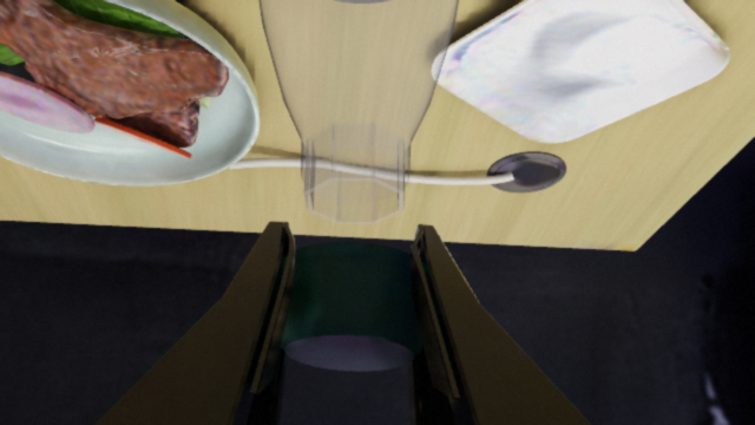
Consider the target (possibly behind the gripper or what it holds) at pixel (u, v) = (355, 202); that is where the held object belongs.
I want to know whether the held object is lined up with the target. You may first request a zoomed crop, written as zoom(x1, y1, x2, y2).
zoom(180, 85, 520, 425)
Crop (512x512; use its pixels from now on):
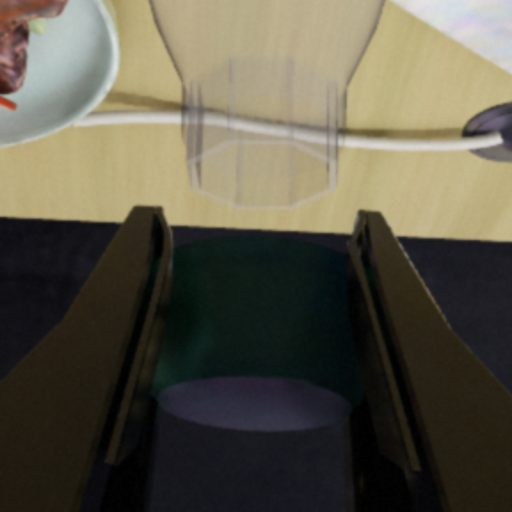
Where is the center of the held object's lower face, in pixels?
(261, 281)
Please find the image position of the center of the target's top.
(263, 176)
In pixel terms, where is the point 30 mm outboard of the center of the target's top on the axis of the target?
(259, 361)
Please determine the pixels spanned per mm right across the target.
6.4
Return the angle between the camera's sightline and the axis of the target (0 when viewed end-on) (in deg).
62 degrees
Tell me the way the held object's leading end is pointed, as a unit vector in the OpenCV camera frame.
[0.04, -0.89, 0.45]
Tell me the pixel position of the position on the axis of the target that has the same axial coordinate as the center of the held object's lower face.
(261, 288)
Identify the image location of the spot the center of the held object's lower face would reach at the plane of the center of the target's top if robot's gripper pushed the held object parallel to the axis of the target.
(263, 167)
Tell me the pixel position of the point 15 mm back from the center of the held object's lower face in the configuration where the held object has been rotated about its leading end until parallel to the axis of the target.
(259, 380)
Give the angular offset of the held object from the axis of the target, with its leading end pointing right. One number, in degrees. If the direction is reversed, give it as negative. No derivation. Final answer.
2
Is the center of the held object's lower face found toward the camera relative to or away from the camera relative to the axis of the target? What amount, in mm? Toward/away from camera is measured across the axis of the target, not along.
Toward, 3.0 mm
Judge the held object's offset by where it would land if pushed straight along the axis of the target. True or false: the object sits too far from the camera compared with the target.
False
